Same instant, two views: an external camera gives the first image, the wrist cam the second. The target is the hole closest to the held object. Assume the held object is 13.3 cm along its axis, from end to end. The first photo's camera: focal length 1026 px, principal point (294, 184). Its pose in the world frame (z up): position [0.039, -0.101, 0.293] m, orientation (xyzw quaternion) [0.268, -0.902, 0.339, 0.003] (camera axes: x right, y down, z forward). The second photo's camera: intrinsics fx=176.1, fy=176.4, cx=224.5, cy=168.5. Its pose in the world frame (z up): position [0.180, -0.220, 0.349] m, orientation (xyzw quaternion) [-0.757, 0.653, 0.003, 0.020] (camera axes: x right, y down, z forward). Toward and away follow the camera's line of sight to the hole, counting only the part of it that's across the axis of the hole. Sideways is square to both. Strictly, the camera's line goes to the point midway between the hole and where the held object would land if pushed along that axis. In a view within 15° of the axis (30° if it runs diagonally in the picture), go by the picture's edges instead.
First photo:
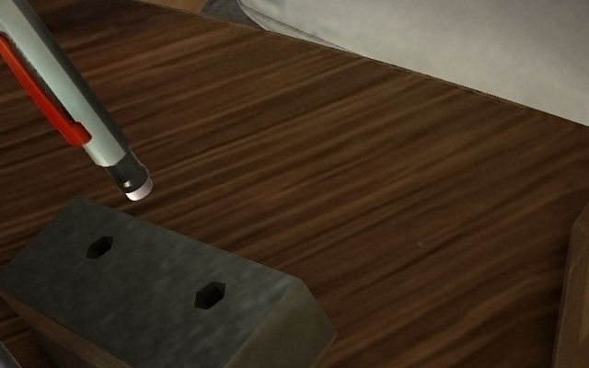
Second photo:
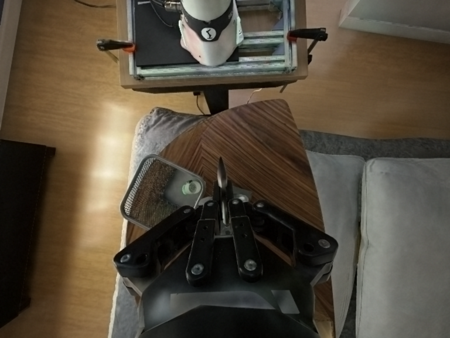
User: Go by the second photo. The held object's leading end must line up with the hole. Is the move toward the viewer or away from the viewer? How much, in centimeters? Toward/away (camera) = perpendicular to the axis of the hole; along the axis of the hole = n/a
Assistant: 0.30 cm away

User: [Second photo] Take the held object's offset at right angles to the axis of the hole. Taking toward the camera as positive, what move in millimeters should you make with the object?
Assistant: -3.0 mm
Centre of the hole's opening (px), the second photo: (227, 233)
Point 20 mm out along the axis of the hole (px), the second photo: (227, 228)
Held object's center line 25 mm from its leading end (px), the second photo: (226, 217)
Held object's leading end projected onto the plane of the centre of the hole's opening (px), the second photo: (227, 235)
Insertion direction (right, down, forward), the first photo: [0.45, 0.70, 0.56]
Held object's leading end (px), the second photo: (226, 225)
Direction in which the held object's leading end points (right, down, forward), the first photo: [0.44, 0.70, 0.56]
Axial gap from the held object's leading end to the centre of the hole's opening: 3.62 cm

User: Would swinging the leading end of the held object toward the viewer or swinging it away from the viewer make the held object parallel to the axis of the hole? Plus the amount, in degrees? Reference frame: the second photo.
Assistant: 0.6 degrees toward
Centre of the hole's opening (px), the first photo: (209, 295)
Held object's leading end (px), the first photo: (141, 191)
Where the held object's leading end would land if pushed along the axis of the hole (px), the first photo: (219, 293)

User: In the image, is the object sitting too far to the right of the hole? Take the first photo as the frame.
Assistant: Yes

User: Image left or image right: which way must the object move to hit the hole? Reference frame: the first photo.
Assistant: Image left

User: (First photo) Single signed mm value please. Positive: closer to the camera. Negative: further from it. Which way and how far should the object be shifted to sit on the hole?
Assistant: -2.0

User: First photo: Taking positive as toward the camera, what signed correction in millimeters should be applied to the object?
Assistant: -2.0 mm
